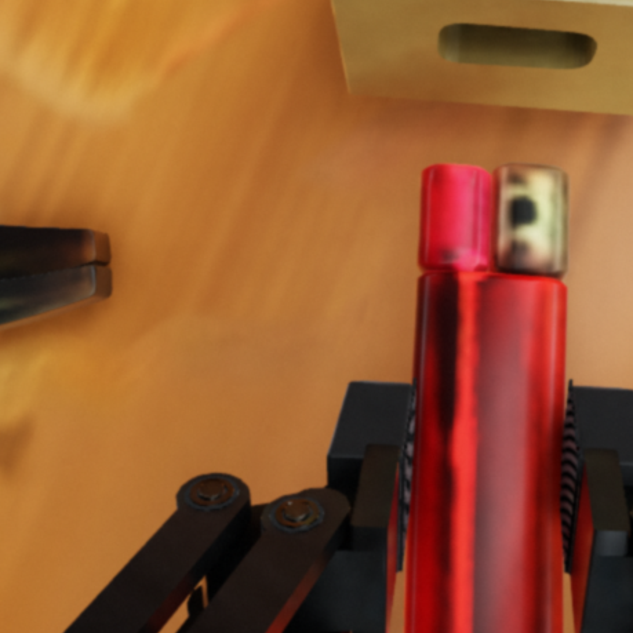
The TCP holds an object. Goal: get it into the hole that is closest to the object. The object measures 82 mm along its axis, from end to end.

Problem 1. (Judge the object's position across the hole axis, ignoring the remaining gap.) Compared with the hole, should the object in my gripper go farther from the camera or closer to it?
It should go closer to the camera.
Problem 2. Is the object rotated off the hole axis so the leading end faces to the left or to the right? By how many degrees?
Left, 1 degree
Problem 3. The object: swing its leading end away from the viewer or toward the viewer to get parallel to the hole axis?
Away
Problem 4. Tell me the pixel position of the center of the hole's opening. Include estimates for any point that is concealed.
[516, 48]
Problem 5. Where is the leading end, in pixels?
[495, 167]
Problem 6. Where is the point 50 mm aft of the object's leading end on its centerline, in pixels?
[483, 527]
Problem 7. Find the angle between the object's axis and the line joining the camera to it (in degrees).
74 degrees
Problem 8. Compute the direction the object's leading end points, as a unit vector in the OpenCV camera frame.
[0.03, -0.98, 0.18]
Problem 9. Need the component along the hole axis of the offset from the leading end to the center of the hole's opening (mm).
17.8 mm
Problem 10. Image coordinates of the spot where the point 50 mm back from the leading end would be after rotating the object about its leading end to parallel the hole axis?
[474, 527]
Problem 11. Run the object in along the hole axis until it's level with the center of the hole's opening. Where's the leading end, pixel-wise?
[502, 54]
